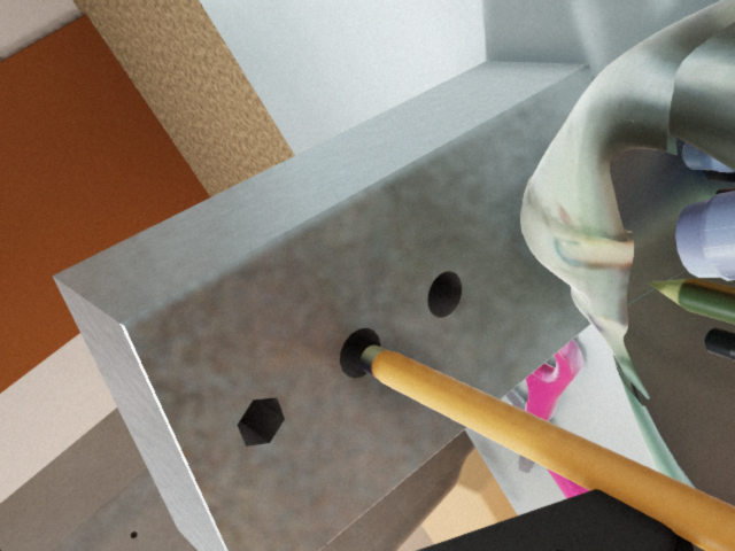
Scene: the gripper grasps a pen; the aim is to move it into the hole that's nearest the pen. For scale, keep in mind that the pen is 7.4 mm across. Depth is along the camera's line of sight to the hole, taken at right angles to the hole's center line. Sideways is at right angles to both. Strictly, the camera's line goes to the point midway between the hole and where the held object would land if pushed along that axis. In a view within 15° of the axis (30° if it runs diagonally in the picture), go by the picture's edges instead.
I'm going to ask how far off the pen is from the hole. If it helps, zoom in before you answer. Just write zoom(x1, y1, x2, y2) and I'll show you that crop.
zoom(310, 270, 470, 430)
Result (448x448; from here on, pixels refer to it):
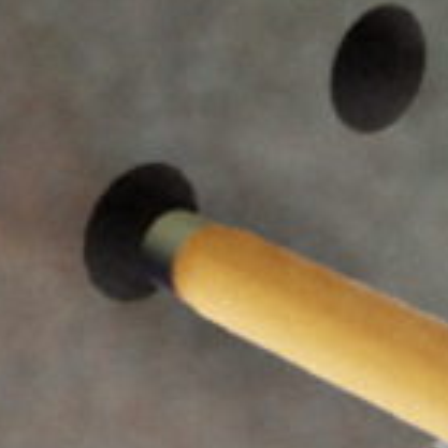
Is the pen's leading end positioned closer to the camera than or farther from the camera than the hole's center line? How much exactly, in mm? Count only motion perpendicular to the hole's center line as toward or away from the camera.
2 mm farther
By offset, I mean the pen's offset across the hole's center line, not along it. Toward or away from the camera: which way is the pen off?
Away from the camera
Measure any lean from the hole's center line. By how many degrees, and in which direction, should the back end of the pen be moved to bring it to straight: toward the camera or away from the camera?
4°, away from the camera
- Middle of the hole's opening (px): (141, 232)
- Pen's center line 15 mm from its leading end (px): (280, 300)
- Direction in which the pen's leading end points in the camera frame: [-0.59, -0.21, 0.78]
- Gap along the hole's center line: 1 mm
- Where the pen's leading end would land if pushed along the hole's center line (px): (159, 241)
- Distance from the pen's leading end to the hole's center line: 2 mm
